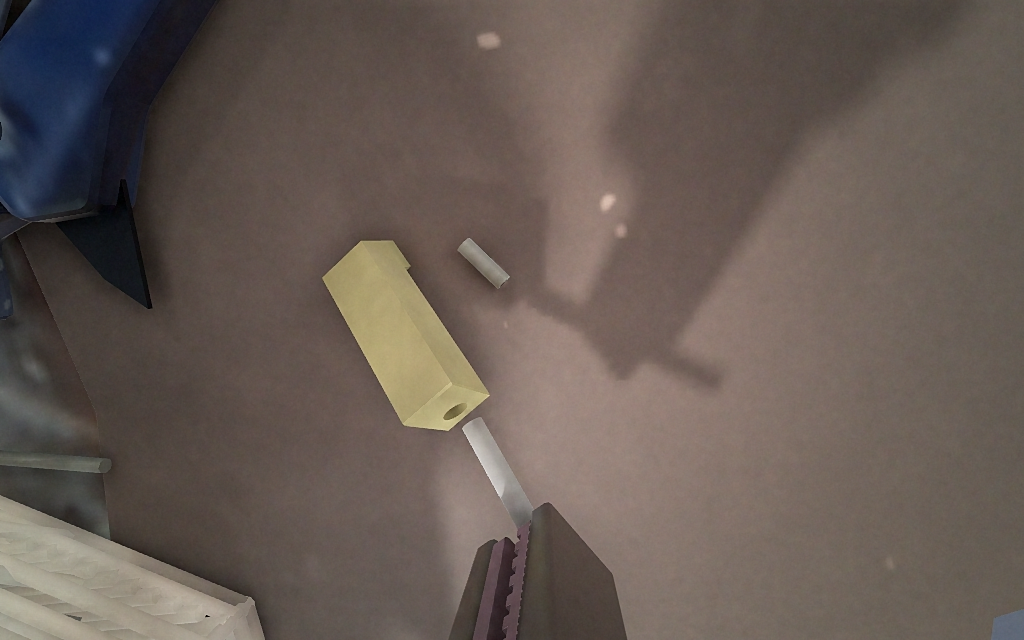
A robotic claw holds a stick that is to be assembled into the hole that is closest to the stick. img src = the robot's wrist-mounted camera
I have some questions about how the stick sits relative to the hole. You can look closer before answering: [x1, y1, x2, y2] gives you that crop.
[390, 360, 580, 550]
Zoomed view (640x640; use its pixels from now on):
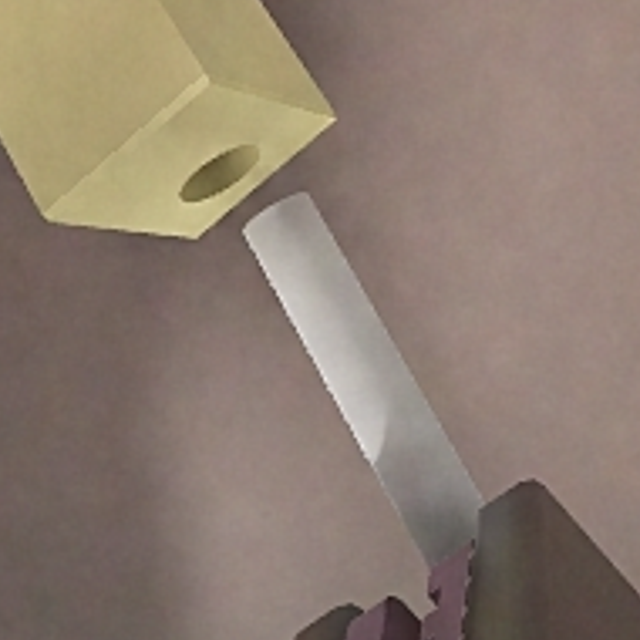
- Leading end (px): (275, 213)
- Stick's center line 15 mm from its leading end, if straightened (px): (402, 413)
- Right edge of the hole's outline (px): (260, 148)
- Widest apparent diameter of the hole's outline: 94 px
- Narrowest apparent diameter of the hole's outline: 33 px
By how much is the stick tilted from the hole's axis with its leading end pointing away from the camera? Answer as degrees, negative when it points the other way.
-5.9
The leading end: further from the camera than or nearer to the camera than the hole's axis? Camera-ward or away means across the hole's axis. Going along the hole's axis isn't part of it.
Further
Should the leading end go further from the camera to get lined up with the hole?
No
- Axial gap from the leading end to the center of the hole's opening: 2.5 mm
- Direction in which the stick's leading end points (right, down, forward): [-0.51, -0.78, 0.36]
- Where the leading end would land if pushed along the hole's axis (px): (256, 181)
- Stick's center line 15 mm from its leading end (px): (393, 423)
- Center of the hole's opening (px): (220, 173)
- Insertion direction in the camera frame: [-0.55, -0.71, 0.44]
